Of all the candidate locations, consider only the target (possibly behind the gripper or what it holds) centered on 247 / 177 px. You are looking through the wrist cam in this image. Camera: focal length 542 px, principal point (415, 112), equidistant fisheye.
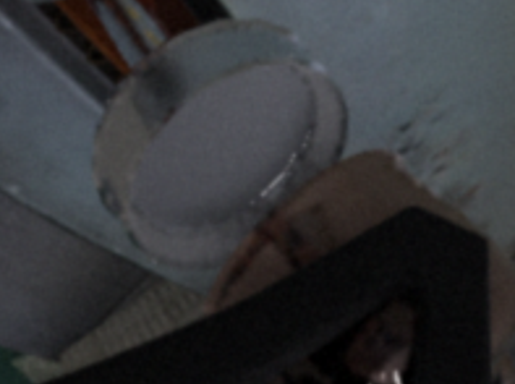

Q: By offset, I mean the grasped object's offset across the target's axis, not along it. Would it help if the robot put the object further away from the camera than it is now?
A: No
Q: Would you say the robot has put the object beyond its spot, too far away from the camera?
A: Yes
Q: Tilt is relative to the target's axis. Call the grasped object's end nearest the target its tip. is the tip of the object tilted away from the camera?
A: no
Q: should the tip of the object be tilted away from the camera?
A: yes
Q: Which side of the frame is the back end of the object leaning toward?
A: Right
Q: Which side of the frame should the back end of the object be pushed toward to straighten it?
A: Left
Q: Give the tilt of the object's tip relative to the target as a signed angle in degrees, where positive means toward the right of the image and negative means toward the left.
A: -2°
